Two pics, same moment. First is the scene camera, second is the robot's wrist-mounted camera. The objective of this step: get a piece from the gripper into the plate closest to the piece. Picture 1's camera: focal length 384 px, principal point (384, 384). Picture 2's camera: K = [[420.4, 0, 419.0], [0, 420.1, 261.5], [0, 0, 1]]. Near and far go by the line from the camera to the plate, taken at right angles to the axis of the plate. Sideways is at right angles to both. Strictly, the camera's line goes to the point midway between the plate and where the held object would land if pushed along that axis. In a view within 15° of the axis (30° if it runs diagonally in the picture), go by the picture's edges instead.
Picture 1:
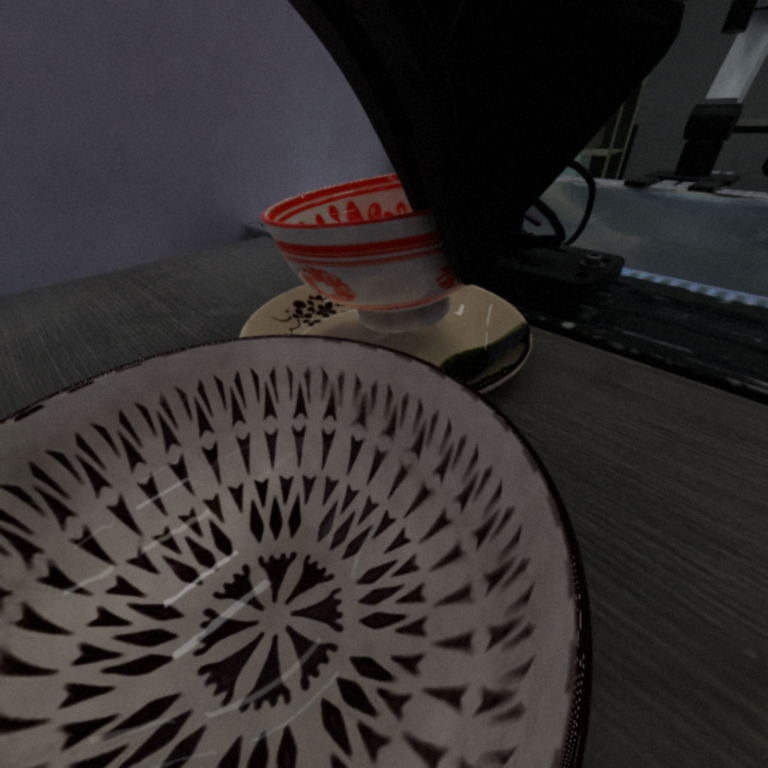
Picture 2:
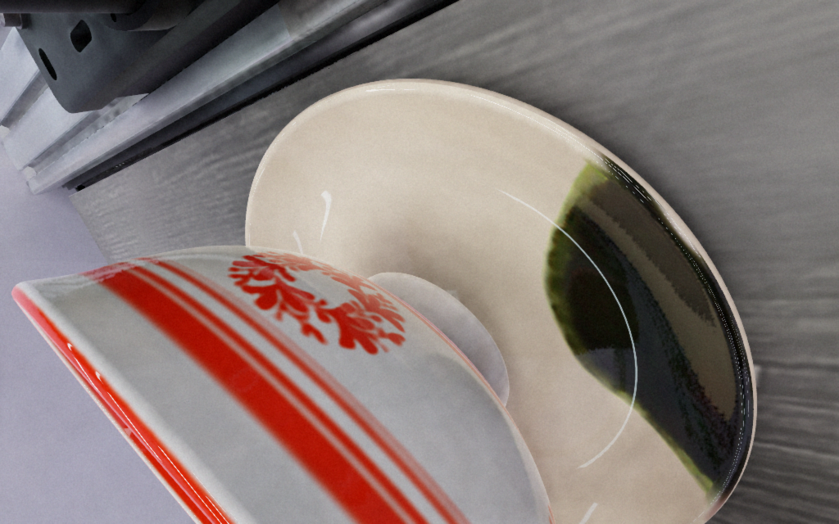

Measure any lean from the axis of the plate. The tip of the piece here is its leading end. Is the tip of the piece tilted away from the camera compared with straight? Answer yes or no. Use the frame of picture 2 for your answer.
no
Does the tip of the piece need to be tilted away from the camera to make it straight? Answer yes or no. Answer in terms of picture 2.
yes
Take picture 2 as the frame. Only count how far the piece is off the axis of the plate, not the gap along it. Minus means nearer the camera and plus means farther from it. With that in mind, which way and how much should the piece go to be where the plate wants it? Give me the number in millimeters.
+11 mm
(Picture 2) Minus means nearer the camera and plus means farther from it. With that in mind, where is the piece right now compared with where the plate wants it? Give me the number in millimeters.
-11 mm
